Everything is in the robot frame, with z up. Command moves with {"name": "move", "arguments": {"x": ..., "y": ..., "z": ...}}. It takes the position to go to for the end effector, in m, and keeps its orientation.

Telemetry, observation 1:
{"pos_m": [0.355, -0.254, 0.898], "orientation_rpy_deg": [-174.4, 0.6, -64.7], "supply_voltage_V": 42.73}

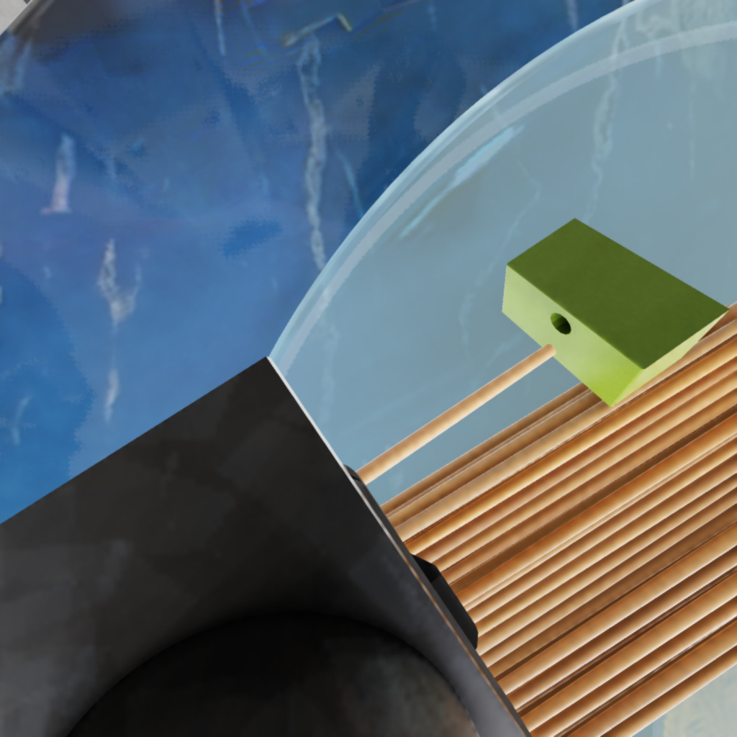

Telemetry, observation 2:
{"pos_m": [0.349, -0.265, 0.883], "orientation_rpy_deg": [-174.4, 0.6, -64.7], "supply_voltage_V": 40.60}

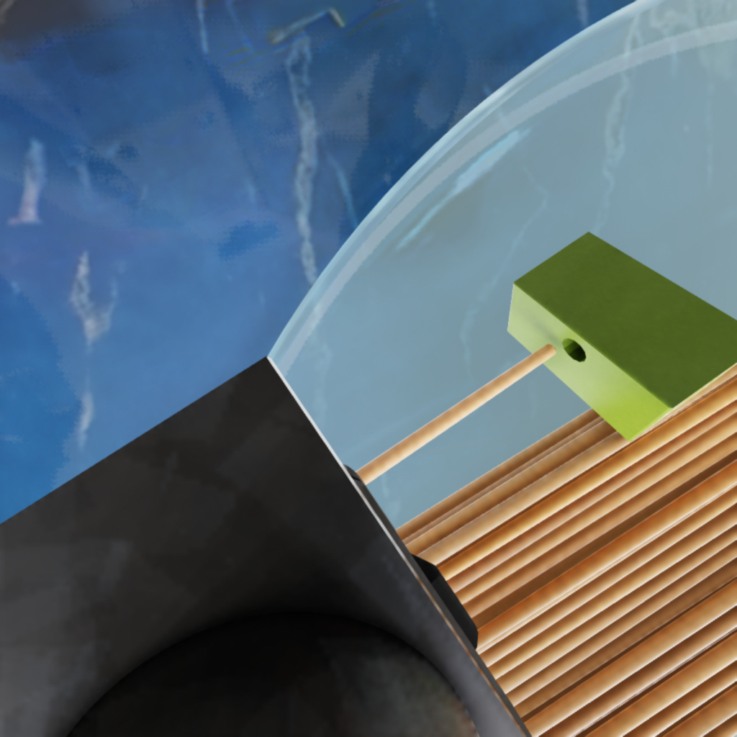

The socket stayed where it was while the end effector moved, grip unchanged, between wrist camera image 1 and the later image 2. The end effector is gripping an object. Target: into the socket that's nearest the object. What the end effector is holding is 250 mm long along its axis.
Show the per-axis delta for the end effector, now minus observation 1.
[-0.006, -0.011, -0.015]
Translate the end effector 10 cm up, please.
{"name": "move", "arguments": {"x": 0.349, "y": -0.265, "z": 0.983}}
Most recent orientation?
[-174.4, 0.6, -64.7]
